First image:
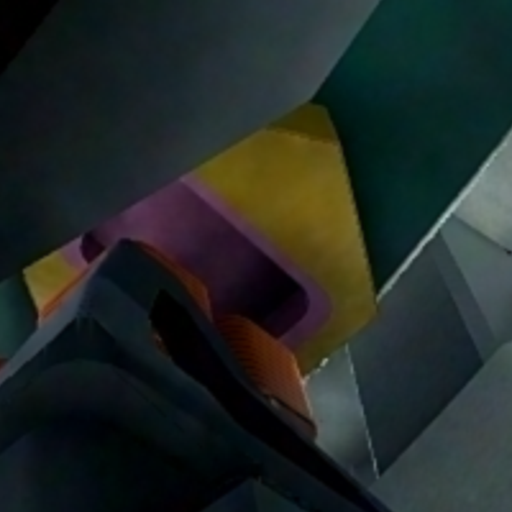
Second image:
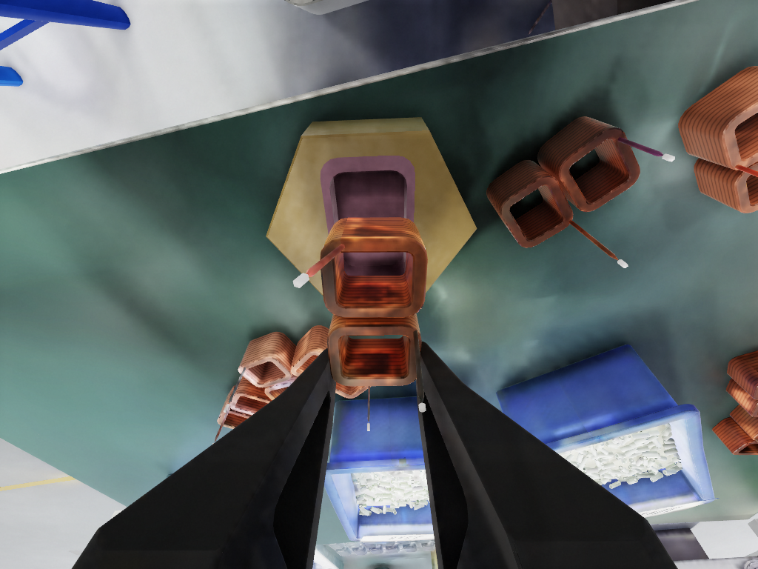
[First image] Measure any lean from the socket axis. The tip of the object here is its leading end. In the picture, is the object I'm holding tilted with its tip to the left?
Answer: Yes

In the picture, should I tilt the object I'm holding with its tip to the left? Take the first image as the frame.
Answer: No

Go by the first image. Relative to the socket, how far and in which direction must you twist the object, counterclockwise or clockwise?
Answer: Twist it 2° counterclockwise.

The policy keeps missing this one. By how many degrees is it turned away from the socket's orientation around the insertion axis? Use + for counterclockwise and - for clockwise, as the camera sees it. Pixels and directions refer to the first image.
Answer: -2°

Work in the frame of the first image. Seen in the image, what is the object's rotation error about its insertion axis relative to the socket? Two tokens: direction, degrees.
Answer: clockwise 2

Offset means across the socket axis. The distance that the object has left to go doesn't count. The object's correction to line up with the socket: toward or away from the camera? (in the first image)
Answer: Away

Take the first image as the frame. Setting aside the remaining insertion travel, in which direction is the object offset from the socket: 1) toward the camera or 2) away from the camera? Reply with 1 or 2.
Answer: 1

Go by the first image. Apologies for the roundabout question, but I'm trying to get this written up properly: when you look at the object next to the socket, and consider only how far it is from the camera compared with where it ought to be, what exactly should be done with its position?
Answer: Move it farther from the camera

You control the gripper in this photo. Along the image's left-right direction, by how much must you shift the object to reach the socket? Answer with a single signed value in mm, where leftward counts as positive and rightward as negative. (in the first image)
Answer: -5.0 mm

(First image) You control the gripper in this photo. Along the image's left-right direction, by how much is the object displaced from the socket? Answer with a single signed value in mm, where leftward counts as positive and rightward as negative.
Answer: +5.0 mm

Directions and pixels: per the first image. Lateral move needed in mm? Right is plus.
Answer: 5.0 mm

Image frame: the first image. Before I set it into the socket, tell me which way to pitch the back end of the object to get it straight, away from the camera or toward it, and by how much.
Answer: Toward the camera by 7°

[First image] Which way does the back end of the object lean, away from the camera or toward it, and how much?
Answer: Away from the camera, 7 degrees.
